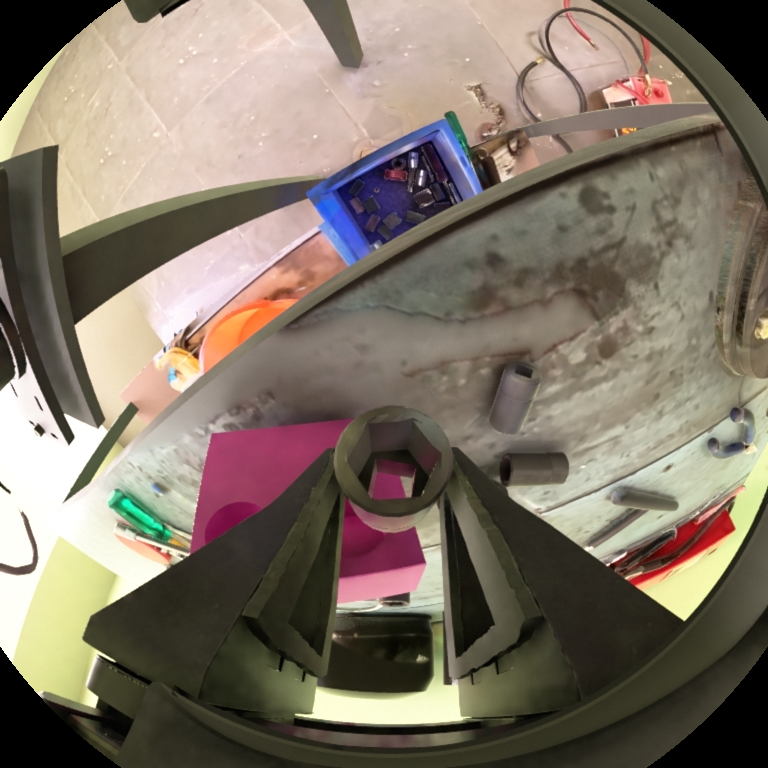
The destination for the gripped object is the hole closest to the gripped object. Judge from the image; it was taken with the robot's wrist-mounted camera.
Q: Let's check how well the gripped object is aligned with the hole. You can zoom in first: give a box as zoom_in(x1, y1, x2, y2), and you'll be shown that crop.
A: zoom_in(280, 350, 550, 620)
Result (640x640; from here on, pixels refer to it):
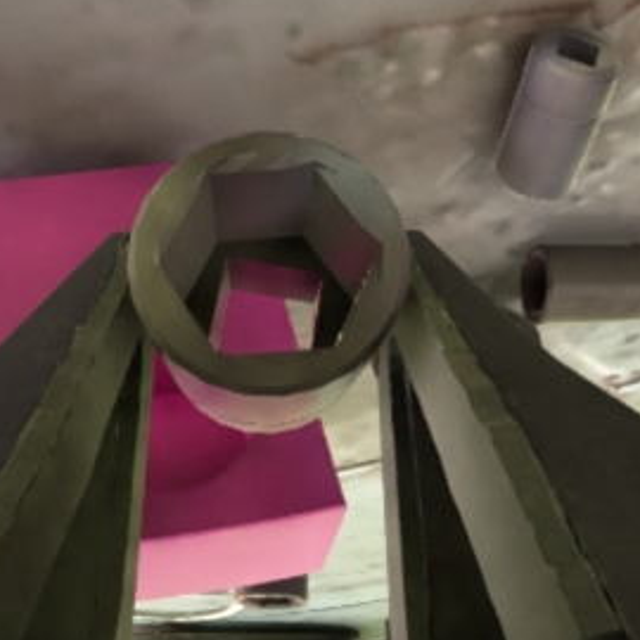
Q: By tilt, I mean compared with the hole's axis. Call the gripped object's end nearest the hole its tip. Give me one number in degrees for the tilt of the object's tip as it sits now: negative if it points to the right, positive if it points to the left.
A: -3°
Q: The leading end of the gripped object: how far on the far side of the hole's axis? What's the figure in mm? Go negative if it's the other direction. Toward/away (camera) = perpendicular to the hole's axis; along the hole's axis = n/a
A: -1.7
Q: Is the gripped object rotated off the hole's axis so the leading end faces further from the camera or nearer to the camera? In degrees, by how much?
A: 20° further
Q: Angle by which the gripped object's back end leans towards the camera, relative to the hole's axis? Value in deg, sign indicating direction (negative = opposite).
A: 20
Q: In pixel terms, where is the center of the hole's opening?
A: (163, 409)
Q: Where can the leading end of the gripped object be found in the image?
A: (264, 337)
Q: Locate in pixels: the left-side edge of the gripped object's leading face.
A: (166, 341)
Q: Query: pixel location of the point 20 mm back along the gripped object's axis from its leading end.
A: (266, 301)
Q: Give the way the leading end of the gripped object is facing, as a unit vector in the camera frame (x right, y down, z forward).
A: [0.01, 0.53, 0.85]
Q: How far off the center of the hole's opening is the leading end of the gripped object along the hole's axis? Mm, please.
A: 25.3 mm
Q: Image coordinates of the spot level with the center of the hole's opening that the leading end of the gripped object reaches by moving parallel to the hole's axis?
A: (258, 415)
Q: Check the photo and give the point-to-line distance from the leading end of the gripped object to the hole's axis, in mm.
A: 16.4
